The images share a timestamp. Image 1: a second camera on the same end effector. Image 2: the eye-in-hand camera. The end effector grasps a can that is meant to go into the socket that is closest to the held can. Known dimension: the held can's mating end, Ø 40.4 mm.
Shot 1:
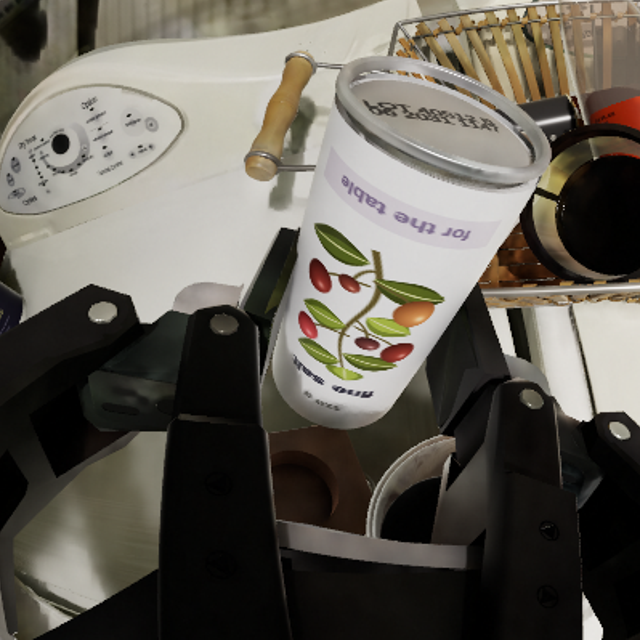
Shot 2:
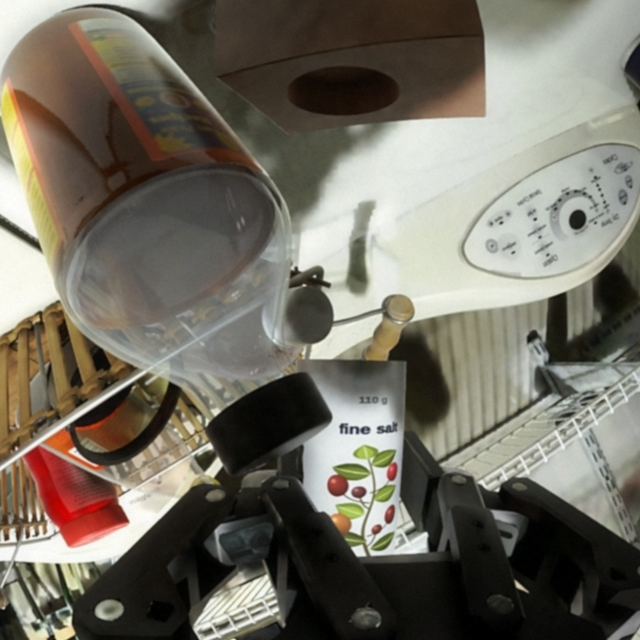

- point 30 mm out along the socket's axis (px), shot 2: (347,163)
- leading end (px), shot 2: (350,359)
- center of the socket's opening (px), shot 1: (295,488)
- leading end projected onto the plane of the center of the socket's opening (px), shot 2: (341,93)
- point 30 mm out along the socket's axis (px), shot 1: (303,465)
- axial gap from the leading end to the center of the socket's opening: 103.4 mm
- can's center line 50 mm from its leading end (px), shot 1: (385,257)
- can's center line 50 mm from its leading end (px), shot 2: (346,492)
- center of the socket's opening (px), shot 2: (343,93)
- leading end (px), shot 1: (337,369)
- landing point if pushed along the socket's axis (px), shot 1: (296,488)
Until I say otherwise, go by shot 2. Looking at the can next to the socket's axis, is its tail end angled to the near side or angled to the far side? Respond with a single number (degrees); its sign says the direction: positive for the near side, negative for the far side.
+6
